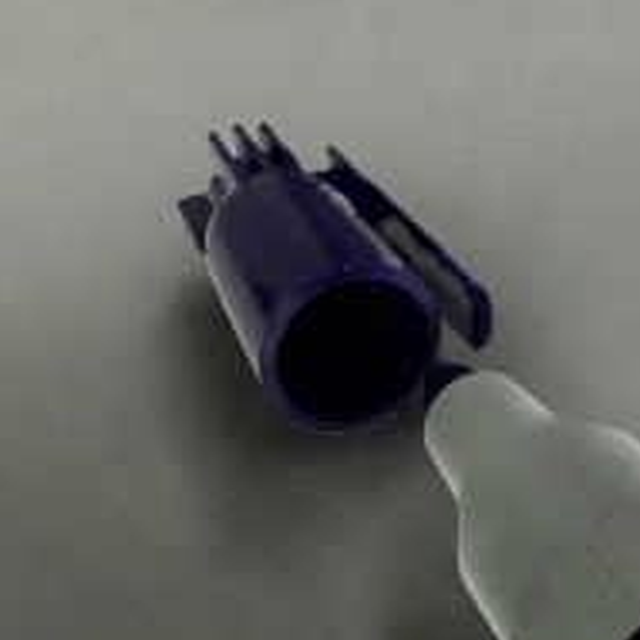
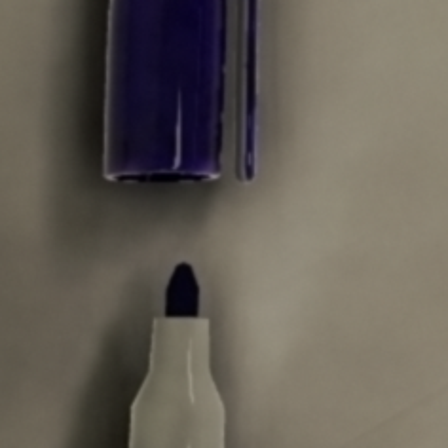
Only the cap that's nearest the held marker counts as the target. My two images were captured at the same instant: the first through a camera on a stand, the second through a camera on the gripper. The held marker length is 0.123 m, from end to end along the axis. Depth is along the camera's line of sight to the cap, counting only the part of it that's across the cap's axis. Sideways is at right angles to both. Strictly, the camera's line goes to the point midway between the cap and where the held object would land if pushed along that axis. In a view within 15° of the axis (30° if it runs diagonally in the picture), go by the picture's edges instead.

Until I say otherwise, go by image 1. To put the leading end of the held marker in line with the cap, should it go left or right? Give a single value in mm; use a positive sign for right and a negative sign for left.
-4.0
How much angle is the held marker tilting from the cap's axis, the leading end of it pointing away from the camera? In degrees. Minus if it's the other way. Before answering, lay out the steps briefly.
If it were straight, the held marker would be seen about 38° from end-on
It's seen about 34° from end-on
Its tail end leans 38 - 34 = 4° toward the camera, so its leading end points away from the camera
Final answer: 4
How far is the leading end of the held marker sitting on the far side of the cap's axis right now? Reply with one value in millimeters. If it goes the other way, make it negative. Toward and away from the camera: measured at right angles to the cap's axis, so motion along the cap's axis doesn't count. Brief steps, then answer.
Image 1: leading end at (434, 371), cap at (355, 352)
Image 2: leading end at (183, 261), cap at (161, 176)
Let g be the gap along the axis, d the offset away from image 1's camera, and s the offset to the right in image 1
s ≈ 4.0 mm
In image 1 it looks 4.3 mm out along the axis: 0.56 g + 0.82 d - 0.03 s = 4.3
In image 2 it looks 10.9 mm out along the axis: 1.0 g + 0.09 d - 0.02 s = 10.9
Solving: g = 11.2 mm, d = -2.2 mm
Final answer: -2.2
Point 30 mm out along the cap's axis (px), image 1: (519, 596)
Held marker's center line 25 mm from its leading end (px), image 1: (610, 582)
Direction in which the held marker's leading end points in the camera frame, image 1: [-0.39, -0.38, 0.84]
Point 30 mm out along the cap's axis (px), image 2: (153, 400)
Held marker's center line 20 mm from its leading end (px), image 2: (177, 412)
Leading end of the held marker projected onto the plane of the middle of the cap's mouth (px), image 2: (187, 174)
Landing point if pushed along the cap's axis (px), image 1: (381, 303)
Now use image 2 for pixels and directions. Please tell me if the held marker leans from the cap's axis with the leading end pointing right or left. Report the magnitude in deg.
0 deg
